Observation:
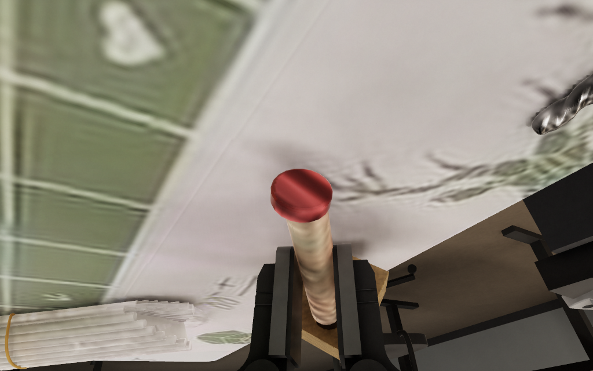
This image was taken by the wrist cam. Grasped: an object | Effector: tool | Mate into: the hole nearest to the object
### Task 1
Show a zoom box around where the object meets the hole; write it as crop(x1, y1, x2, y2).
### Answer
crop(270, 230, 390, 350)
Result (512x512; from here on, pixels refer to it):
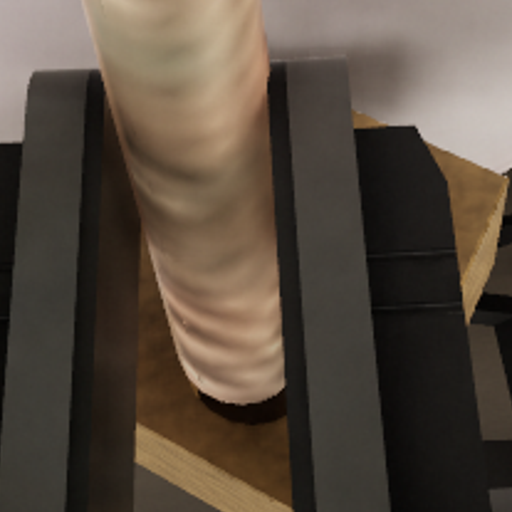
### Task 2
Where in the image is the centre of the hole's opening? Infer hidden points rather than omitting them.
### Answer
[251, 353]
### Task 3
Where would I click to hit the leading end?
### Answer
[241, 343]
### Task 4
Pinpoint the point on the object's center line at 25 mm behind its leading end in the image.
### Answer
[219, 229]
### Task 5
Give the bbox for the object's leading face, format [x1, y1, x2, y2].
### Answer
[177, 283, 306, 407]
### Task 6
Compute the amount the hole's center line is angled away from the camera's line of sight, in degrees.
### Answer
15
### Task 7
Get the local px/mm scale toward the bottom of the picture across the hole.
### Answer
9.3
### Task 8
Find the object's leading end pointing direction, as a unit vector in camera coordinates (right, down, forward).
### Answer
[0.15, 0.69, 0.71]
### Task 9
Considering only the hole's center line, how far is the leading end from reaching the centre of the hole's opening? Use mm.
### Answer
Hard to tell from nearly end-on: roughly 0 to 18 mm. A side view would help.
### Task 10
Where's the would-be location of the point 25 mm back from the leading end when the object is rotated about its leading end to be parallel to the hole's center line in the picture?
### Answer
[220, 271]
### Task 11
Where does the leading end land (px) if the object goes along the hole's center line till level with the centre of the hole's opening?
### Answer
[246, 359]
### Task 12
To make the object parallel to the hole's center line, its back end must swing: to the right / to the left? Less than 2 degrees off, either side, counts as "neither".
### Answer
neither
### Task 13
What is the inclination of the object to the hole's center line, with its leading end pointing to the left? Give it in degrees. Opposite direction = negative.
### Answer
0
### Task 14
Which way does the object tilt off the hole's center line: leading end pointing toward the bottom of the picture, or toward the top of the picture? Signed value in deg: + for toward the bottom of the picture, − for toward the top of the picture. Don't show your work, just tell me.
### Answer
9
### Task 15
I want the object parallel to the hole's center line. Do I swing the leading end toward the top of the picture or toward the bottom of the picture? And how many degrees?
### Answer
9 degrees up
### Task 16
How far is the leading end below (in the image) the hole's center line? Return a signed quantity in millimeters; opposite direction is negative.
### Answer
0.7
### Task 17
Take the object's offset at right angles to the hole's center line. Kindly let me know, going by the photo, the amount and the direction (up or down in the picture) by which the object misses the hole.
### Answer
Down, 0.7 mm
